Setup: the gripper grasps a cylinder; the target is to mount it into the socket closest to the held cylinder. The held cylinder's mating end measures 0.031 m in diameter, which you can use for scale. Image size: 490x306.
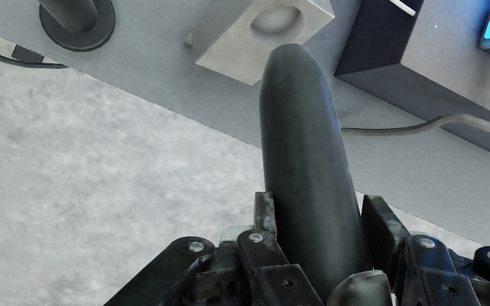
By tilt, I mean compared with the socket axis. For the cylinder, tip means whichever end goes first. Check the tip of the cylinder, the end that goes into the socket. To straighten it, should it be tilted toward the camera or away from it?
Toward the camera

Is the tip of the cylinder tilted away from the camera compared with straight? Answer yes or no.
yes

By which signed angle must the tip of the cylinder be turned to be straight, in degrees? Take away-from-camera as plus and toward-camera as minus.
-8.4°

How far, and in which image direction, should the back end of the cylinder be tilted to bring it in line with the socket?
3.4° to the right

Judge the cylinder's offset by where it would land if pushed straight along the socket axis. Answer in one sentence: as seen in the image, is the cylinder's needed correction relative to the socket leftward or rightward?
Its needed correction is leftward.

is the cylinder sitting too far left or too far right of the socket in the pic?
too far right
